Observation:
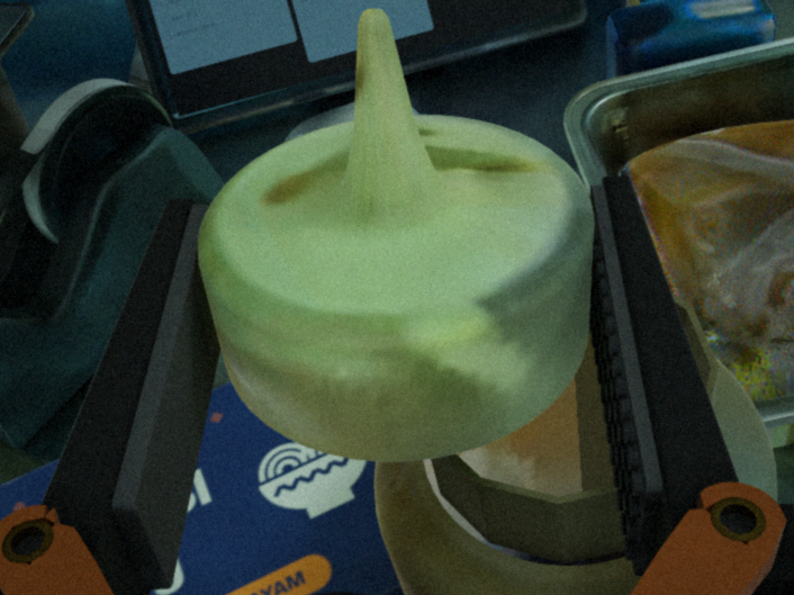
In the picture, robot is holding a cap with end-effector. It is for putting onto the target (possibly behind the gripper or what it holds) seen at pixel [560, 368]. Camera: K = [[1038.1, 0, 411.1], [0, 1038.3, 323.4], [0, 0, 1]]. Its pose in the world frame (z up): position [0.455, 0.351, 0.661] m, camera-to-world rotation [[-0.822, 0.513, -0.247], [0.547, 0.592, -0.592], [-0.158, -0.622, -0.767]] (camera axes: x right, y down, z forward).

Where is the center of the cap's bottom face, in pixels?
(405, 328)

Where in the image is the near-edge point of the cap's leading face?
(420, 463)

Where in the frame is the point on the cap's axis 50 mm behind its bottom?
(379, 72)

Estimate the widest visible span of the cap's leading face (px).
364 px

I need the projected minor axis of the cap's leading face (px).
239 px

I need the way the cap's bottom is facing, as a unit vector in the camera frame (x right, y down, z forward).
[0.07, 0.76, 0.65]

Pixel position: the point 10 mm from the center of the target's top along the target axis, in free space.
(558, 336)

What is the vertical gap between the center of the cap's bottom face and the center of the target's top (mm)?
19.7 mm

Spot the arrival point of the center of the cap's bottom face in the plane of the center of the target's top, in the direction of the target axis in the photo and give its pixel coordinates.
(422, 391)

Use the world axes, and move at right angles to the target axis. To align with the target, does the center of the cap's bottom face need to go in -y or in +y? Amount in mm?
+y, 12.8 mm

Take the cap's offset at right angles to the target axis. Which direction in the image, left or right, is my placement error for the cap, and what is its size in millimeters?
Left, 26.9 mm

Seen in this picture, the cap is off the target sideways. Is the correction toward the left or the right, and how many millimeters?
Toward the right, 26.9 mm

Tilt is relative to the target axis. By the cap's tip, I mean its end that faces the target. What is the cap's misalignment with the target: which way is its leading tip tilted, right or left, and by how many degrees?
Left, 5.6 degrees

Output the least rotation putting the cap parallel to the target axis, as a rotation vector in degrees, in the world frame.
[-6, 10, 0]

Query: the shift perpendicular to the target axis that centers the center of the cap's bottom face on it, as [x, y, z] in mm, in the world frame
[-23.7, 12.8, 0.0]

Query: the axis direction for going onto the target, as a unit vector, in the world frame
[0.00, 0.00, -1.00]

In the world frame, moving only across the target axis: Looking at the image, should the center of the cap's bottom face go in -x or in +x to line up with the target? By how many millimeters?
-x, 23.7 mm

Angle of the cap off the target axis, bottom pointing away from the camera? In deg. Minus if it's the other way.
-9.8

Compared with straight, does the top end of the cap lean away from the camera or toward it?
away
